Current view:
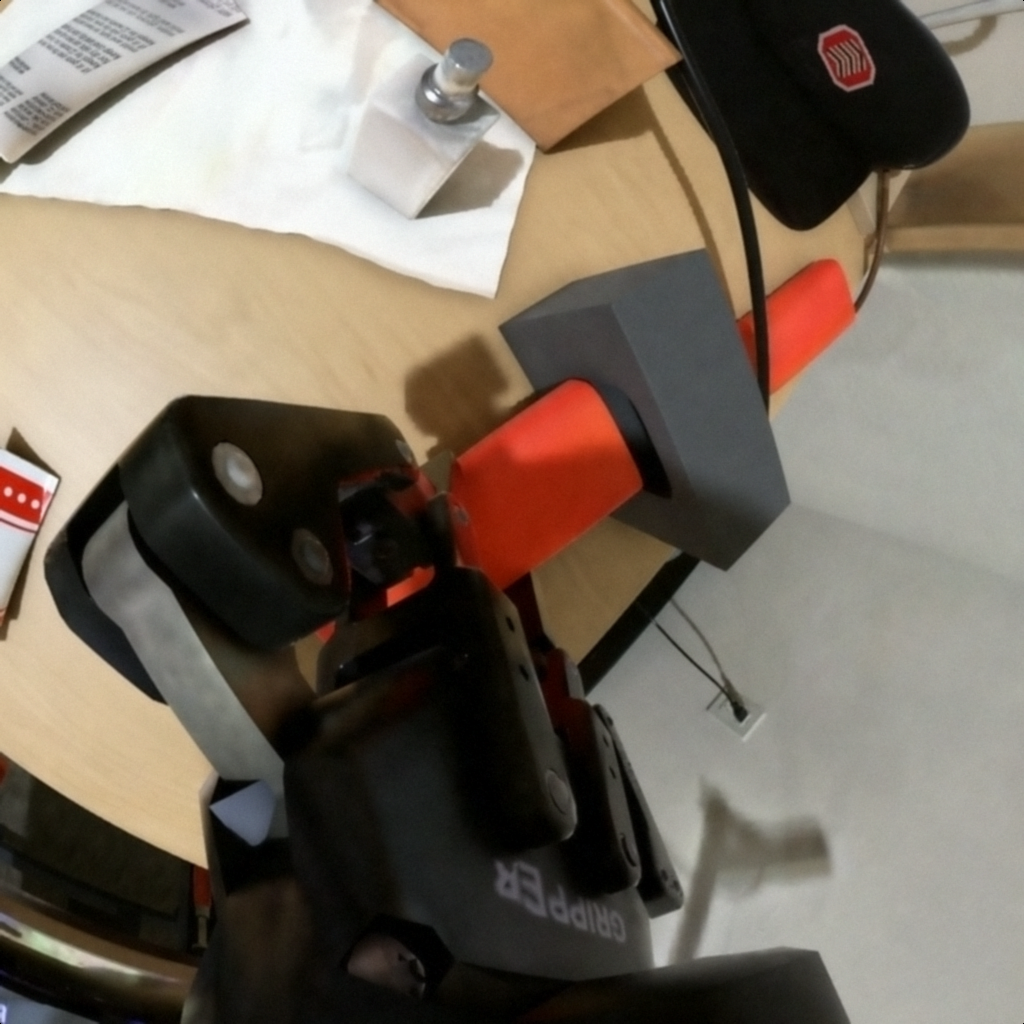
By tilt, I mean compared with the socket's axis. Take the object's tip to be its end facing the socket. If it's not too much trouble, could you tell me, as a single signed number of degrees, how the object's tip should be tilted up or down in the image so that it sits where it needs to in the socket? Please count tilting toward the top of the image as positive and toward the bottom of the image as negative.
+1.5°
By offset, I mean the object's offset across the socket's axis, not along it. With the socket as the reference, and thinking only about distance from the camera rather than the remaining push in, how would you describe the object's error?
Further from the camera than the target
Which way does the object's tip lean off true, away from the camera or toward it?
Toward
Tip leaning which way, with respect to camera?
Toward the camera.
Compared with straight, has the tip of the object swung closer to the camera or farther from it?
closer
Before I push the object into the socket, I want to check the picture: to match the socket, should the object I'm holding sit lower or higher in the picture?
lower
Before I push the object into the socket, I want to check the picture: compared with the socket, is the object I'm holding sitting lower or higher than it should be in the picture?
higher
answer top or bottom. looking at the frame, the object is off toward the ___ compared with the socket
top
